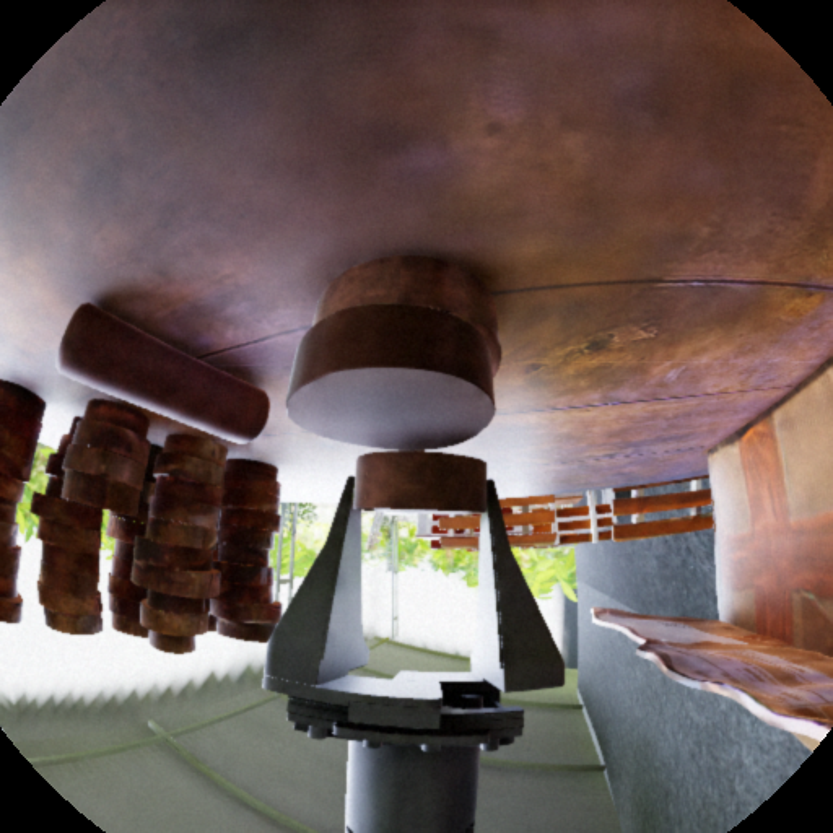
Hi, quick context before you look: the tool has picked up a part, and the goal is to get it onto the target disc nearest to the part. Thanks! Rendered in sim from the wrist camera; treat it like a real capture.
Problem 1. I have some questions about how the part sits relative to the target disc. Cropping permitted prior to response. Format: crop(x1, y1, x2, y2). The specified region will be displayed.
crop(140, 180, 590, 630)
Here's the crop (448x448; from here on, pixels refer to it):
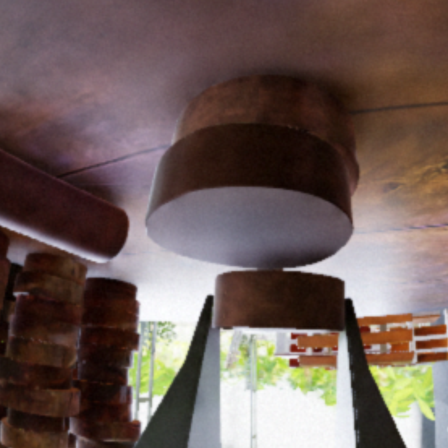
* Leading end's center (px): [279, 283]
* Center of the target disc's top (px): [252, 239]
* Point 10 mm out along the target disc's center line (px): [251, 271]
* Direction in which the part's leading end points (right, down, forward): [0.03, -0.96, 0.29]
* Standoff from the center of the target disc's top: 5.3 mm
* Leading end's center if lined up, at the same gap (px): [252, 256]
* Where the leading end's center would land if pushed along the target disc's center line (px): [279, 270]
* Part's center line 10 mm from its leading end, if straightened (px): [278, 308]
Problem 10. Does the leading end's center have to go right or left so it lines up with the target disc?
Left
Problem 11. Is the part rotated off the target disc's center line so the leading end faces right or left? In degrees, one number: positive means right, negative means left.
1
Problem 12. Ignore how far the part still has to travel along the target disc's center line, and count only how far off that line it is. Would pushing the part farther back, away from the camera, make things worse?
Yes
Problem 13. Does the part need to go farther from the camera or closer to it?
Closer to the camera, by 34.2 mm.
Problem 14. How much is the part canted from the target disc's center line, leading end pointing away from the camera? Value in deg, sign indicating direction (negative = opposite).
-5
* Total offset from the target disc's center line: 35.5 mm
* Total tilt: 5 deg
